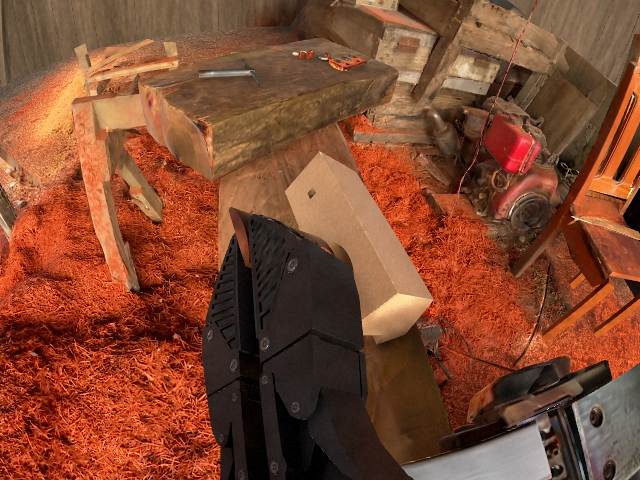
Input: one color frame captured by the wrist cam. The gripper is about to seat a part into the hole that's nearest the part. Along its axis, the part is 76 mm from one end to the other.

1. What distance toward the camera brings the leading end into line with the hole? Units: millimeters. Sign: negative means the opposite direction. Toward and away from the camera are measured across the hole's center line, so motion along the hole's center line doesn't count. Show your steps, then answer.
Leading end at (330, 256), hole at (343, 261)
Gap along the axis ≈ 11.3 mm
Pushed straight in, it lands at (342, 259)
Its miss has a component of 2.0 px away from the camera
Scale that way ≈ 1.12 px/mm
Offset = 2.0 / 1.12 = 1.8 mm
Answer: +1.8
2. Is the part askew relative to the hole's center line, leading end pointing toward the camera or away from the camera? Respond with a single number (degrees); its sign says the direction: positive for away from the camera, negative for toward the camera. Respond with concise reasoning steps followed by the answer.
If it were straight, the part would be seen about 45° from end-on
It's seen about 36° from end-on
Its back end leans 45 - 36 = 9° toward the camera, so its leading end points away from the camera
Answer: +9
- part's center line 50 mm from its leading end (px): (276, 241)
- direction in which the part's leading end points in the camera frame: [0.59, 0.19, 0.78]
